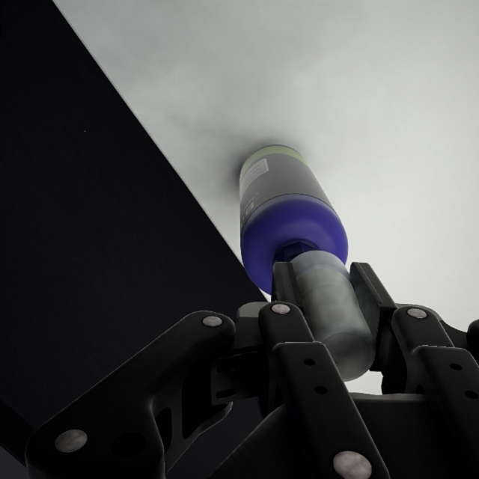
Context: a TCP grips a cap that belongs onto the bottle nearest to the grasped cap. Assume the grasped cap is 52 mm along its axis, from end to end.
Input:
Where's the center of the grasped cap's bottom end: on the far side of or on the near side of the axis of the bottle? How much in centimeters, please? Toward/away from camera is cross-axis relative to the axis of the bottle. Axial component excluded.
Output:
Near side, 0.3 cm

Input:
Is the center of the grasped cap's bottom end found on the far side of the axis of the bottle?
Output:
No

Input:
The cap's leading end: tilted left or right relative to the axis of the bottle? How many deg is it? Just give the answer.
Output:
Left, 1 degree

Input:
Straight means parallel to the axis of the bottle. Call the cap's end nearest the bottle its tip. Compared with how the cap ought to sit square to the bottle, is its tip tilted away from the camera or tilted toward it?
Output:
Away from the camera

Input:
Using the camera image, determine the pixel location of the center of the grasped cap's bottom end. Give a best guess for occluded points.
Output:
(314, 280)

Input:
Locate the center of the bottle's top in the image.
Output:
(300, 273)

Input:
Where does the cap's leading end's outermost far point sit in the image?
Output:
(323, 309)

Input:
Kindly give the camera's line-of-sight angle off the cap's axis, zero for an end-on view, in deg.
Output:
26 degrees

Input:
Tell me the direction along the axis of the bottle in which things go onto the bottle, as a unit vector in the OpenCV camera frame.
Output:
[0.00, -0.38, 0.93]

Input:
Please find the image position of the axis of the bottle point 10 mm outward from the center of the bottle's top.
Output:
(303, 284)

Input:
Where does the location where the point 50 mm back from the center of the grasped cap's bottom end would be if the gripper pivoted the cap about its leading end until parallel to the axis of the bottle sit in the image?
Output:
(341, 362)

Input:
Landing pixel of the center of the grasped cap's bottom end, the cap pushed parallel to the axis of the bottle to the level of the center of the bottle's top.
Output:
(309, 263)

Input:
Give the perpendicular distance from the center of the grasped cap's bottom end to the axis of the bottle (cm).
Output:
0.6 cm
